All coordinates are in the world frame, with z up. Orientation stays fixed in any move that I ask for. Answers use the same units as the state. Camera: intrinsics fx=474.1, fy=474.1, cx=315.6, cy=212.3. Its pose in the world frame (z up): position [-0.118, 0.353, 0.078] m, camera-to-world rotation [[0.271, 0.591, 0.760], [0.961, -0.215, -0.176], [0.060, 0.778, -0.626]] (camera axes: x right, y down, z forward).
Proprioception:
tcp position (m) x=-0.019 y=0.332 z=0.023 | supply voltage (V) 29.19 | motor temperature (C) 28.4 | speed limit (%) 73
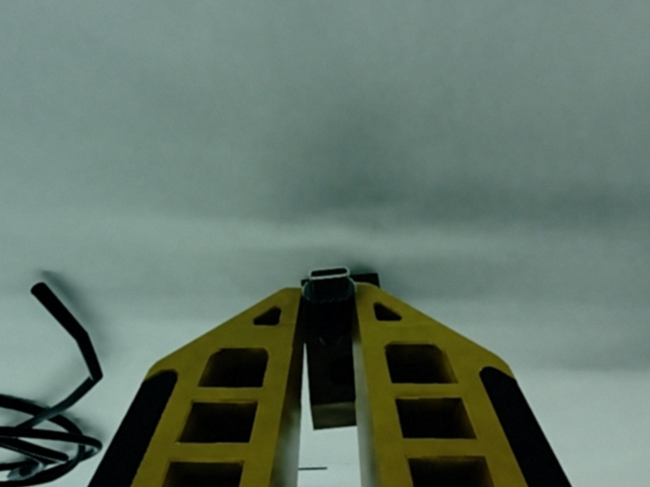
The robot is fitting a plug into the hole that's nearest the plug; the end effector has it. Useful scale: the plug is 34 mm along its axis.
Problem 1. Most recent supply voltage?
29.19 V
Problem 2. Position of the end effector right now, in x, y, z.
x=-0.019 y=0.332 z=0.023
